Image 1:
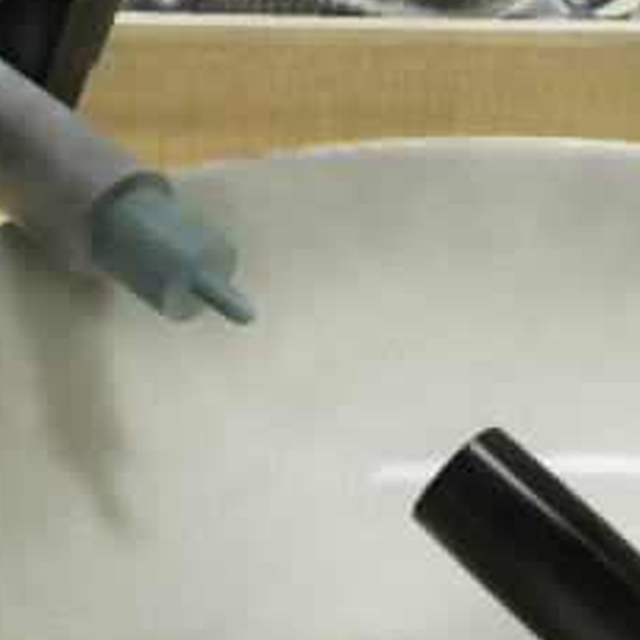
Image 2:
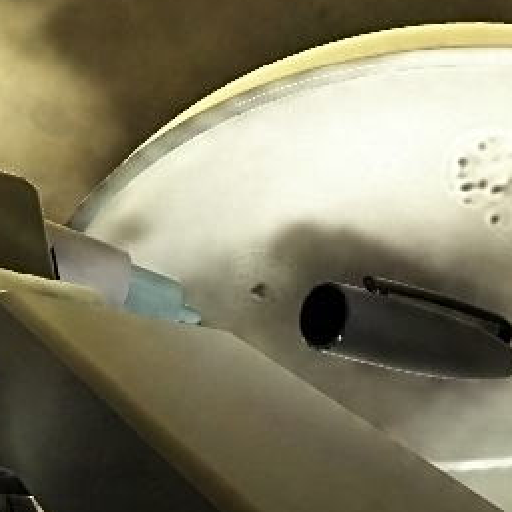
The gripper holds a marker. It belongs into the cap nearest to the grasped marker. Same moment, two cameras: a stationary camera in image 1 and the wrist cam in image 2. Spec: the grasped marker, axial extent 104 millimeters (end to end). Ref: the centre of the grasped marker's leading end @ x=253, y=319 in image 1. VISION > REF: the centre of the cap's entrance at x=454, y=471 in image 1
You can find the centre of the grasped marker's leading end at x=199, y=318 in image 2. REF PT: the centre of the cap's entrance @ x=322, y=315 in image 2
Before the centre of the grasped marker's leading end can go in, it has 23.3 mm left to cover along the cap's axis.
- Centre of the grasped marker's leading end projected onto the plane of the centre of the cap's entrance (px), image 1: x=430, y=481

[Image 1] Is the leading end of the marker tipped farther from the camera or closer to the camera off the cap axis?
Closer

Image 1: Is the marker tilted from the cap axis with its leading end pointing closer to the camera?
Yes
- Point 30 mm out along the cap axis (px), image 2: x=182, y=279
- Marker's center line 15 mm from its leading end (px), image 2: x=119, y=290
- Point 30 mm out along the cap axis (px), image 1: x=236, y=272
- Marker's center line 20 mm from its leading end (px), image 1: x=97, y=207

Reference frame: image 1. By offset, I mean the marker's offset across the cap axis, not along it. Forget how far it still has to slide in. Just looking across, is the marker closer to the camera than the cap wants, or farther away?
closer

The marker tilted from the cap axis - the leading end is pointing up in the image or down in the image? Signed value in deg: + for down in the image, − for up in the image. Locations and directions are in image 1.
-6

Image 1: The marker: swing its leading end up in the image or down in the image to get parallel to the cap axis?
Down
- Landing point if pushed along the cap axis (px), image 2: x=306, y=342
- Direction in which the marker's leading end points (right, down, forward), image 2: [0.85, 0.33, 0.41]

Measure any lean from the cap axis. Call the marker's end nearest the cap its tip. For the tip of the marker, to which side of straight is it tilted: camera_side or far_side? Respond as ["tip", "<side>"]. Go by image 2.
["tip", "camera_side"]

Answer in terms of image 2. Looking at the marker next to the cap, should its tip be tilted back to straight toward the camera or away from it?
Its tip should be tilted back away from the camera.
